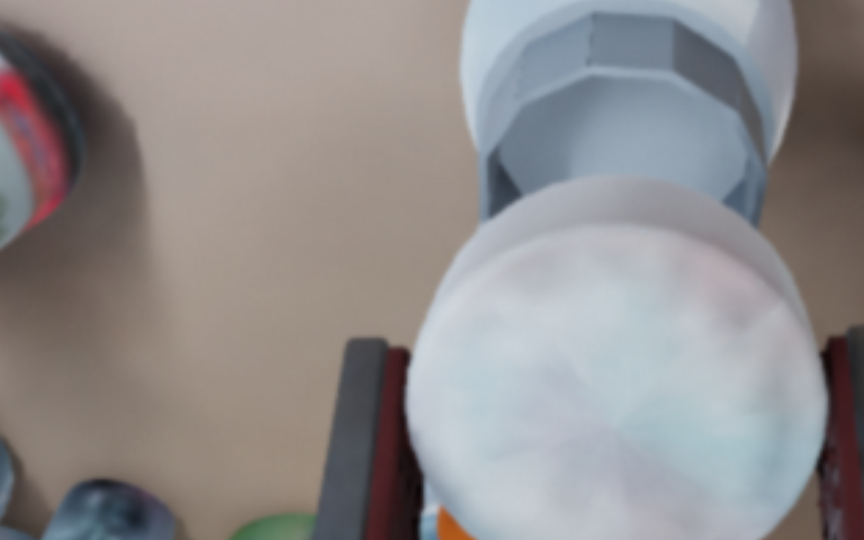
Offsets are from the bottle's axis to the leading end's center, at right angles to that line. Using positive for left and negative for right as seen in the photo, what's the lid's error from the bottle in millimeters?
-1.0 mm
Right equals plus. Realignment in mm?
-1.0 mm
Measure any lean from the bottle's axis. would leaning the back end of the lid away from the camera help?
yes
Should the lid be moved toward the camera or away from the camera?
toward the camera
